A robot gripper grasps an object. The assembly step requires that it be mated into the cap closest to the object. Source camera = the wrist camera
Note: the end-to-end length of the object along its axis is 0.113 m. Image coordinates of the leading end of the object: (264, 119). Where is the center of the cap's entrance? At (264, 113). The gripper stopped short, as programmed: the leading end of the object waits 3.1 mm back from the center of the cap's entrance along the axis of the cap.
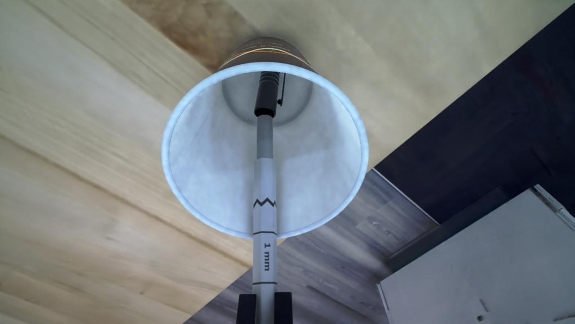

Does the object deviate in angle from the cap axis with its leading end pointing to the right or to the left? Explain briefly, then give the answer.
Leading end at (264, 119)
50 mm back along its center line: (264, 204)
If it were straight, that would be at (253, 204)
The difference has a component of 11.4 px to the right
At about 2.02 px/mm, that's 11.4 / 2.02 = 5.6 mm
Its tail end leans asin(5.6 / 50) = 6° that way, so its leading end points to the left
=> Left
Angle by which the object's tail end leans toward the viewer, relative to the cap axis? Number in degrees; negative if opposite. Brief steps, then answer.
Leading end at (264, 119)
50 mm back along its center line: (264, 204)
If it were straight, that would be at (253, 204)
The difference has a component of 0.5 px toward the viewer
At about 0.61 px/mm, that's 0.5 / 0.61 = 0.8 mm
Its tail end leans asin(0.8 / 50) = 1° that way, so its leading end points away from the viewer
=> 1
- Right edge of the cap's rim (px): (273, 115)
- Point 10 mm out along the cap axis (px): (262, 129)
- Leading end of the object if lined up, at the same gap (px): (264, 118)
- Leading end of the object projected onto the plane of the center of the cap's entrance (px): (265, 114)
